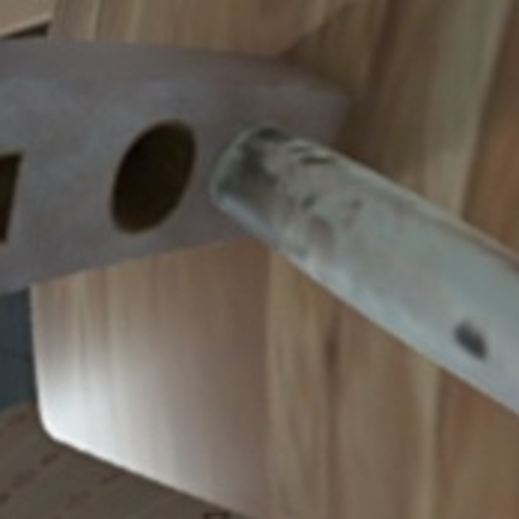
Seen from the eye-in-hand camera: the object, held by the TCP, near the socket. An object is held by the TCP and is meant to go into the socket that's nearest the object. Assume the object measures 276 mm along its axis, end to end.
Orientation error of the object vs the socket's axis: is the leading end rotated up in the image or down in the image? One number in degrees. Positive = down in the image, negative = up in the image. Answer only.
-2

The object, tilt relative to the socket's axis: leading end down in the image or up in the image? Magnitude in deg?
up, 2°

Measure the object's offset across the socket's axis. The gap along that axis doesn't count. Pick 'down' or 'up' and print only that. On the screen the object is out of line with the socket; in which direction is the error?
up

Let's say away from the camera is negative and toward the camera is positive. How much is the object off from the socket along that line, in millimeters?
-10 mm

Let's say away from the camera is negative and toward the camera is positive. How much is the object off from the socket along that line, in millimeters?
-10 mm

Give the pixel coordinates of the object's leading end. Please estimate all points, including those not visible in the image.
(240,160)

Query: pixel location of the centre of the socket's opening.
(153,177)

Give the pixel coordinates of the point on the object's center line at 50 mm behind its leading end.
(370,241)

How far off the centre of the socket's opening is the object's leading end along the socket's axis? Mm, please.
16 mm

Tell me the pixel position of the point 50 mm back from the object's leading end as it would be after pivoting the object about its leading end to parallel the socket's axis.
(375,236)

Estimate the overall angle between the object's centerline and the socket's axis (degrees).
2°
